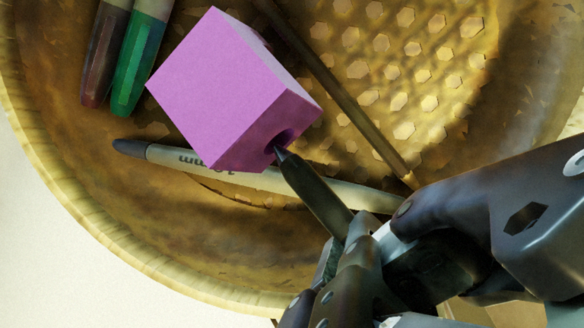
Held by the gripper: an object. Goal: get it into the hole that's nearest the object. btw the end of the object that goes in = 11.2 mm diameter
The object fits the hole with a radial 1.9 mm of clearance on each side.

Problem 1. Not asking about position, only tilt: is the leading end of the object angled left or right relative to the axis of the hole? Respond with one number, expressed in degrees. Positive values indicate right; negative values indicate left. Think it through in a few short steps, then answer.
Leading end at [274, 146]
30 mm back along its center line: [324, 204]
If it were straight, that would be at [324, 204]
The difference has a component of 0.5 px right
At about 2.72 px/mm, that's 0.5 / 2.72 = 0.2 mm
Its rear end leans asin(0.2 / 30) = 0° that way
Answer: 0
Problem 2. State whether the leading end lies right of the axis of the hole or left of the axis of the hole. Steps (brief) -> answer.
Leading end at [274, 146], hole at [279, 141]
Gap along the axis ≈ 0.3 mm
Pushed straight in, it lands at [274, 145]
Its miss has a component of 6.2 px left
Scale that way ≈ 2.57 px/mm
Offset = 6.2 / 2.57 = 2.4 mm
Answer: left
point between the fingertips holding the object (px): [366, 244]
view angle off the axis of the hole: 70°
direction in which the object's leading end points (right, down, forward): [-0.62, -0.73, 0.29]
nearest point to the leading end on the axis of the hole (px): [279, 142]
